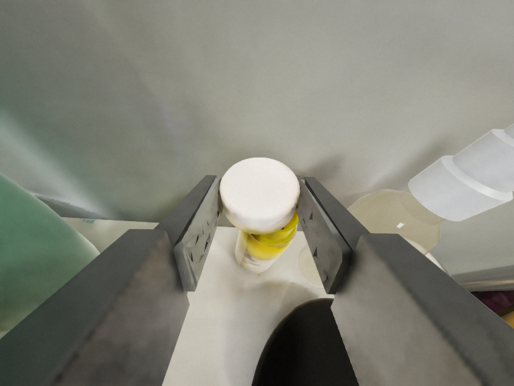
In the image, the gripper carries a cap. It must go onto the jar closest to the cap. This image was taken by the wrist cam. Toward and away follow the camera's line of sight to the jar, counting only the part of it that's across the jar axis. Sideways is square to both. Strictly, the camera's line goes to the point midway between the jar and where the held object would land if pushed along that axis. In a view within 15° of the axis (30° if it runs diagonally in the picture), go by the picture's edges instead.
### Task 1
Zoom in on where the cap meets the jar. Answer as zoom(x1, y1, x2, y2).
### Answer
zoom(170, 140, 340, 310)
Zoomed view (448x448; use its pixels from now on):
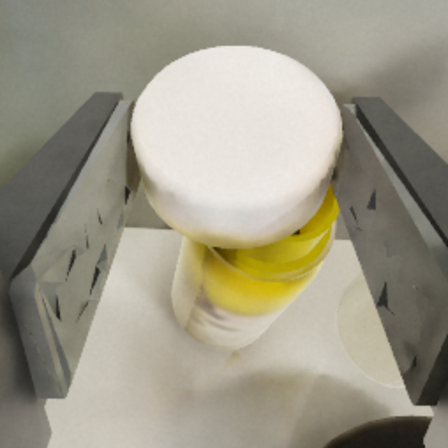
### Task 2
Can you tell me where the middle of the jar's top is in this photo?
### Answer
[281, 183]
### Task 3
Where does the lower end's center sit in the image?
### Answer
[235, 165]
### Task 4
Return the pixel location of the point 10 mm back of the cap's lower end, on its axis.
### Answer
[236, 128]
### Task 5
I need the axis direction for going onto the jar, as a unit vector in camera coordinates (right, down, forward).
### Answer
[-0.18, 0.61, 0.78]
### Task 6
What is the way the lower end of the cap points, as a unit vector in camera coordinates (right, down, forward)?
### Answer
[-0.01, 0.61, 0.79]
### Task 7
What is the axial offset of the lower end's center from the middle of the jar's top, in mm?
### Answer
13.2
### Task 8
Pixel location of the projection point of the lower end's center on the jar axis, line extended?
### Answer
[300, 145]
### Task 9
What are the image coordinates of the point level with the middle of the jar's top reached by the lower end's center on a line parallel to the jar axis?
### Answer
[222, 203]
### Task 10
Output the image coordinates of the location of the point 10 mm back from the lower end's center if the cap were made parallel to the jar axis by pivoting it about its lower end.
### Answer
[247, 128]
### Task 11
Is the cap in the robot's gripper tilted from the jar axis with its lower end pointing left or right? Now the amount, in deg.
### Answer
9.2 degrees right
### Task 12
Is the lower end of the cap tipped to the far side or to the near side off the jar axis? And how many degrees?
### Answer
3.9 degrees to the far side
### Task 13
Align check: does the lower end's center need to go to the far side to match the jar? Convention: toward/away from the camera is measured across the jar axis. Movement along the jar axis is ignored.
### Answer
Yes
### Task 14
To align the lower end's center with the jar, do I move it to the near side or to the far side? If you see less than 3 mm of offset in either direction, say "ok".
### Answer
Far side
